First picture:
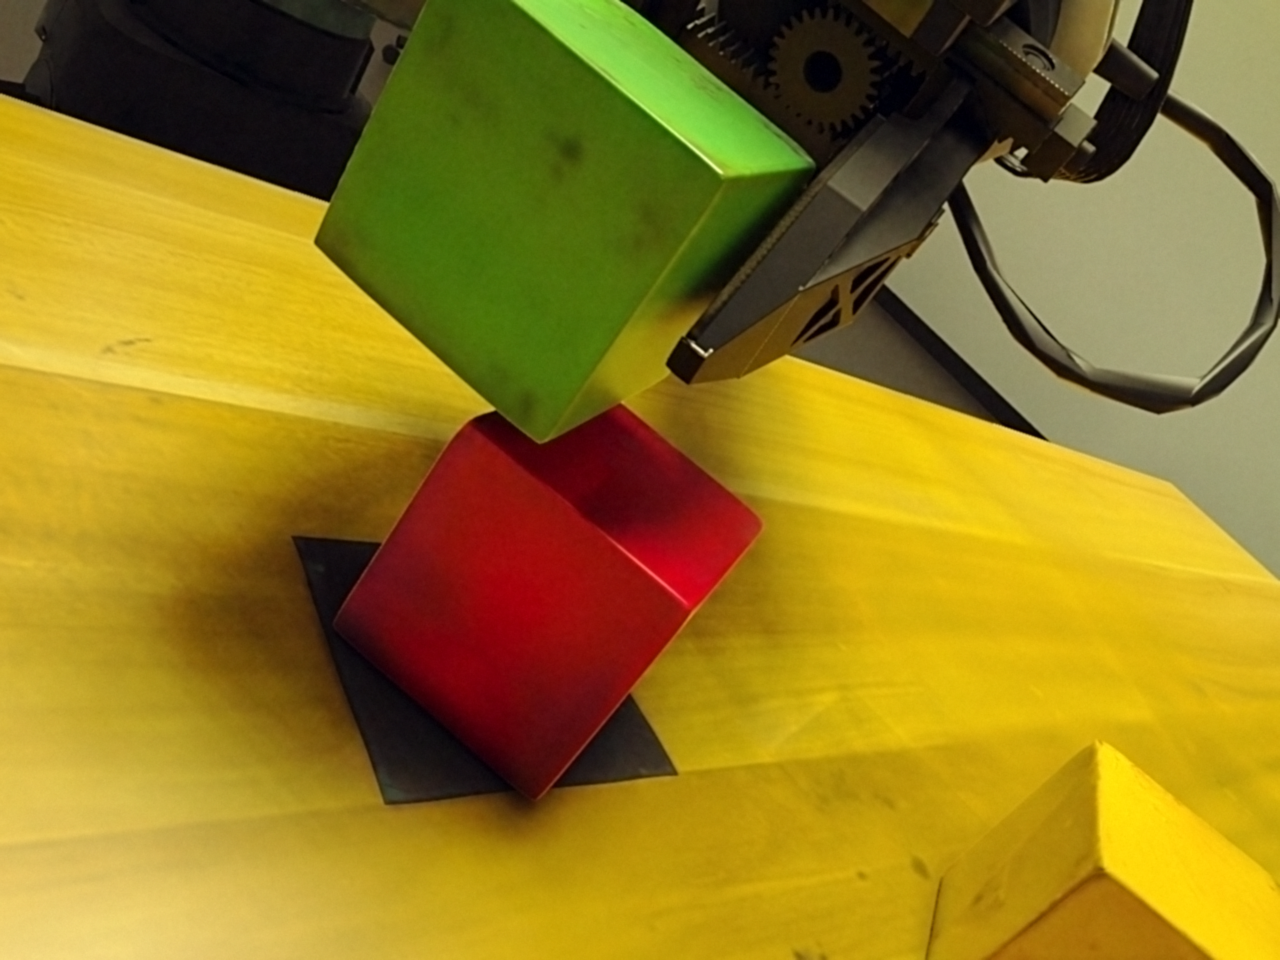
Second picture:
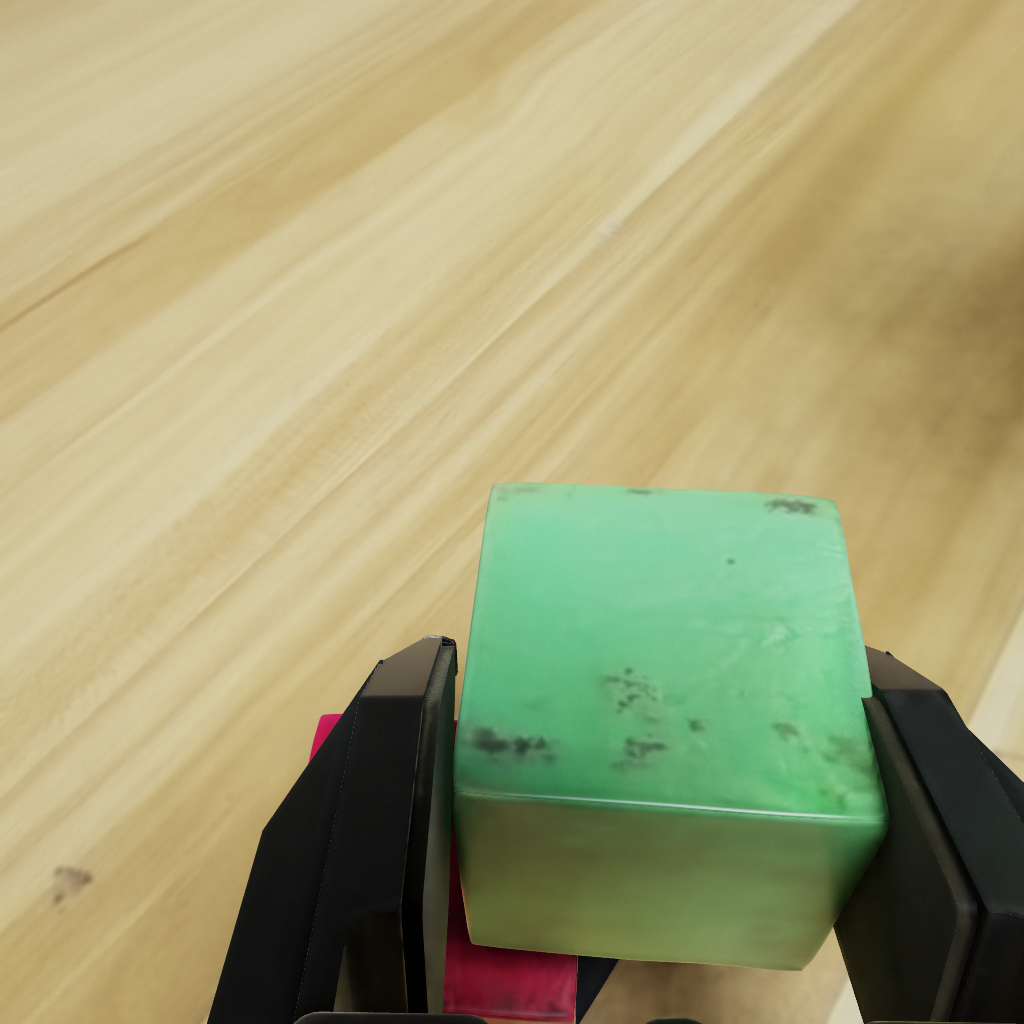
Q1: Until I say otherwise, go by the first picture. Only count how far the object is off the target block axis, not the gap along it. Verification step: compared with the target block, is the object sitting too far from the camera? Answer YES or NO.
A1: YES

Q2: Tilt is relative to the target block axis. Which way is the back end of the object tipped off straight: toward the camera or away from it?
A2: The back end is tipped toward the camera.

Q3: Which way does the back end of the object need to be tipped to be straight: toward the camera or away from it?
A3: The back end needs to be tipped away from the camera.

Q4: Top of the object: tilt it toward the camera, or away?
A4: Away

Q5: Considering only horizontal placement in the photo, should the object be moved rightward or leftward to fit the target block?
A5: It should be moved rightward.

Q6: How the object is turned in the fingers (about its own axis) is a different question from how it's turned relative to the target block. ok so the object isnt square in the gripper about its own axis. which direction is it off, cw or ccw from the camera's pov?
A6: cw

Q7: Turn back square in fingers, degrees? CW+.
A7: -3°

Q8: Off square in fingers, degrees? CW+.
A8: +3°
